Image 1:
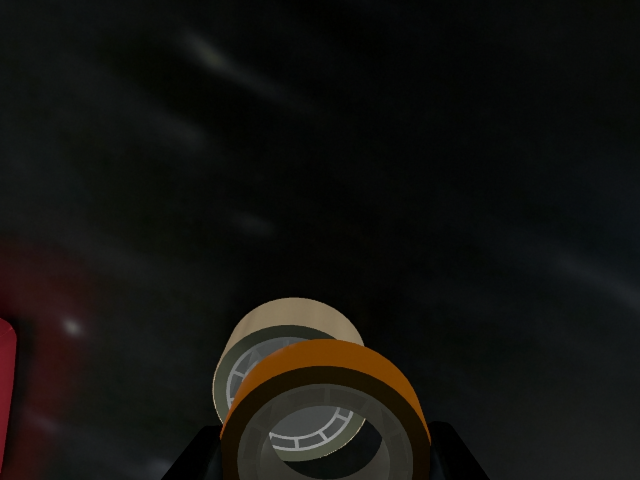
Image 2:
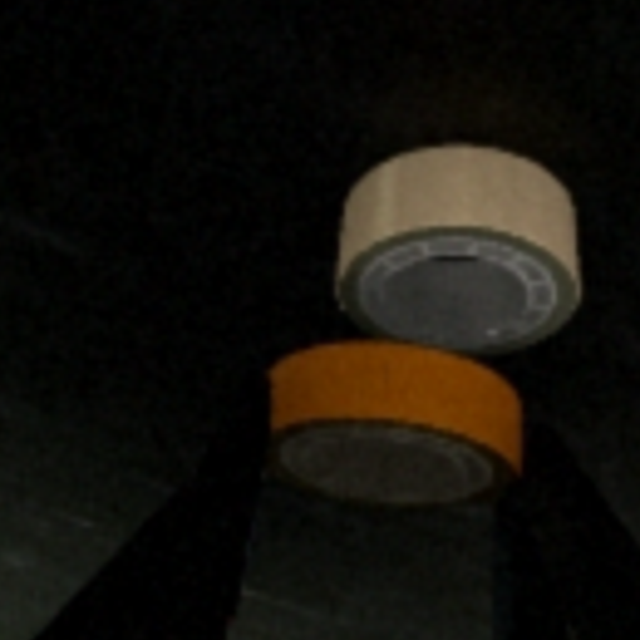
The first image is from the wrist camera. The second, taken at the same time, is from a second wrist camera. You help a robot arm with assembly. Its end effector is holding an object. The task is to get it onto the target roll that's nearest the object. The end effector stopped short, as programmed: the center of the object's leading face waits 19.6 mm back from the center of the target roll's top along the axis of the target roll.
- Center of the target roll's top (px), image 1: x=291, y=396
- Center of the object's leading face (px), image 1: x=325, y=428
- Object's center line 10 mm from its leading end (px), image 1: x=325, y=457
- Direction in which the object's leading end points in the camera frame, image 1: [0.03, -0.19, 0.98]
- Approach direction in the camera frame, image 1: [0.03, -0.27, 0.96]
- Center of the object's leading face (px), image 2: x=389, y=398
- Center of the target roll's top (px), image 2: x=454, y=297
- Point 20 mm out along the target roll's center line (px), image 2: x=453, y=397
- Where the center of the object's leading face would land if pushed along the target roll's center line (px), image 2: x=395, y=302
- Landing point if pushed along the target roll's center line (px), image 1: x=327, y=379
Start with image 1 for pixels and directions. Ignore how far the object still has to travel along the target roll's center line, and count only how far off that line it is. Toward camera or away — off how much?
5.9 mm toward the camera.
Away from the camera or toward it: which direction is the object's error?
Toward the camera.
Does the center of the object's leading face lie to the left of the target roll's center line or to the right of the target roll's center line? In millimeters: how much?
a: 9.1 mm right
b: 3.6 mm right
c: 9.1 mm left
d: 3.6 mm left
a
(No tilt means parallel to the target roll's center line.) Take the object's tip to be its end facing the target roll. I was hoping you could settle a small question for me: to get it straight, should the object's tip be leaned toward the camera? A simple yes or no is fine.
Yes
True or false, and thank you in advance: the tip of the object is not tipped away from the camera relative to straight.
False
